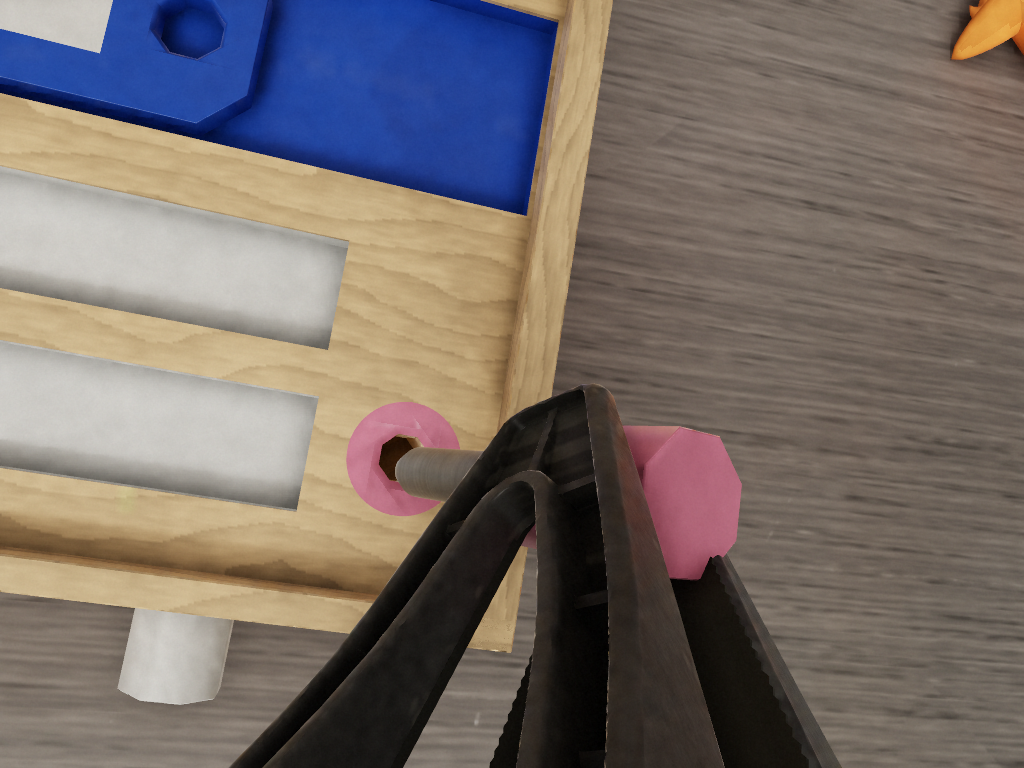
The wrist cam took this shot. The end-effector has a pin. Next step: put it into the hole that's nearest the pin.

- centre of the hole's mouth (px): (404, 458)
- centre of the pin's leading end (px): (408, 470)
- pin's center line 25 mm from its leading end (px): (495, 481)
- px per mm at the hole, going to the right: 5.2
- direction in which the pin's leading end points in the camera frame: [-0.59, 0.03, 0.81]
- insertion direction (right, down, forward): [-0.21, 0.09, 0.97]

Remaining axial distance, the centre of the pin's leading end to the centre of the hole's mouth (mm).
Unclear from nearly end-on: about 19 to 36 mm. A side view would settle it.

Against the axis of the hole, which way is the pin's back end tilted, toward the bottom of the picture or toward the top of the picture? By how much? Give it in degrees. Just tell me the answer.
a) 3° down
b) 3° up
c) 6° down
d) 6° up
a

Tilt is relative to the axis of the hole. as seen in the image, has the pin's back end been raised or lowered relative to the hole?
it's been lowered.

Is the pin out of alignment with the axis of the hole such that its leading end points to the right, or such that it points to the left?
left

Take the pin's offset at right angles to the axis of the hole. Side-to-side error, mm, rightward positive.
-1.1 mm

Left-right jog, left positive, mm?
-1.1 mm

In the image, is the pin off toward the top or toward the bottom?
Bottom

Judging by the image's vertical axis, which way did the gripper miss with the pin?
Down
